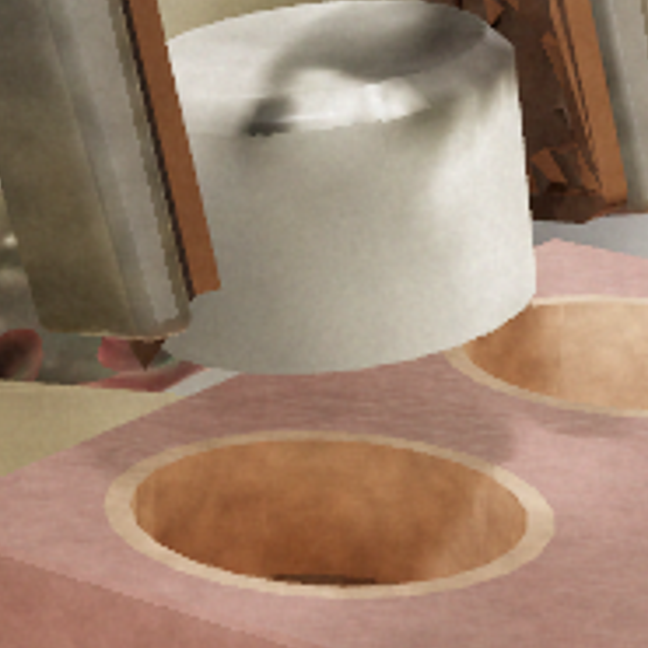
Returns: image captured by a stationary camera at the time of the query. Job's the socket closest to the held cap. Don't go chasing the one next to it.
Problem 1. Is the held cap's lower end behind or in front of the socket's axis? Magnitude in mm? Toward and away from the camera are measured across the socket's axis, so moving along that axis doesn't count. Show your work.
Leading end at (341,300), socket at (329,508)
Gap along the axis ≈ 15.8 mm
Pushed straight in, it lands at (332,492)
Its miss has a component of 16.1 px away from the viewer
Scale that way ≈ 4.68 px/mm
Offset = 16.1 / 4.68 = 3.4 mm
Answer: 3.4 mm behind
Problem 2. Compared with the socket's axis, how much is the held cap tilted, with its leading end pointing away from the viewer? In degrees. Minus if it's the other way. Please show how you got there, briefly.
If it were straight, the held cap would be seen about 73° from end-on
It's seen about 70° from end-on
Its tail end leans 73 - 70 = 3° toward the viewer, so its leading end points away from the viewer
Answer: +3
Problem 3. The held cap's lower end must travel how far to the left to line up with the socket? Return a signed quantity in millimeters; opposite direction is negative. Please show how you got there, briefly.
Leading end at (341,300), socket at (329,508)
Gap along the axis ≈ 15.8 mm
Pushed straight in, it lands at (332,492)
Its miss has a component of 1.9 px to the right
Scale that way ≈ 12.85 px/mm
Offset = 1.9 / 12.85 = 0.1 mm
Answer: +0.1
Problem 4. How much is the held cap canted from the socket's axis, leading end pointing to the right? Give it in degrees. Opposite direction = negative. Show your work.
Leading end at (341,300)
20 mm back along its center line: (310,47)
If it were straight, that would be at (353,42)
The difference has a component of 42.8 px to the left
At about 13.5 px/mm, that's 42.8 / 13.5 = 3.2 mm
Its tail end leans asin(3.2 / 20) = 9° that way, so its leading end points to the right
Answer: +9
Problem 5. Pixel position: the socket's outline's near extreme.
(325,586)
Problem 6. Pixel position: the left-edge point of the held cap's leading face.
(147,320)
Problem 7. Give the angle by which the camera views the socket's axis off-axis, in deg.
68
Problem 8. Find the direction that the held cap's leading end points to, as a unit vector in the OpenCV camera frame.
[0.12, 0.92, 0.38]
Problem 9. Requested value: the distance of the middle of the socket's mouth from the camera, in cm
22.5 cm
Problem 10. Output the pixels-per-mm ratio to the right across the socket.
12.9
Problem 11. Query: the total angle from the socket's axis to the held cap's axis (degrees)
9
